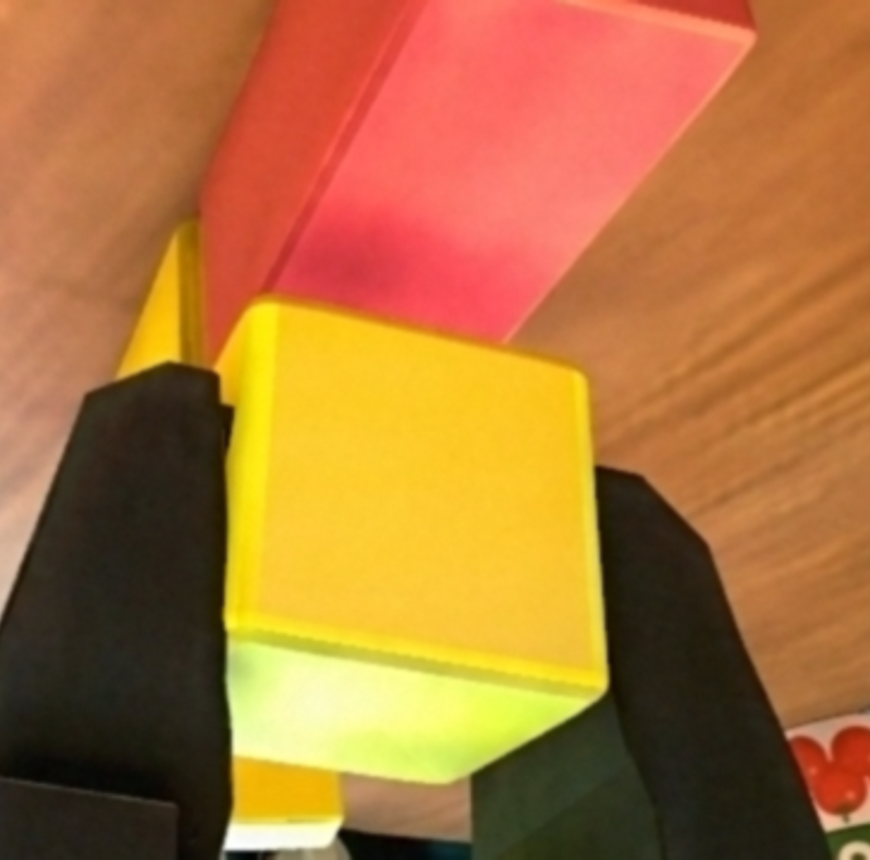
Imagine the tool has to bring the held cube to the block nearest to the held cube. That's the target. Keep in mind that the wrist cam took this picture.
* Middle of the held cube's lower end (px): x=364, y=406
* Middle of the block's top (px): x=439, y=247
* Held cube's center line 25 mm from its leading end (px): x=358, y=670
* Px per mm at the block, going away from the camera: 6.4
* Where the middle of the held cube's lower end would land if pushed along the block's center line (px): x=349, y=267
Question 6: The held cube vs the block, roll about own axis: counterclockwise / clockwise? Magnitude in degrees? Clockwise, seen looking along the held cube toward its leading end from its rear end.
Counterclockwise, 1°
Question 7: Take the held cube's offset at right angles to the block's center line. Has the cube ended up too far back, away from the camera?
Yes
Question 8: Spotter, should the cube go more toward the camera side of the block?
Yes
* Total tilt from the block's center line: 7°
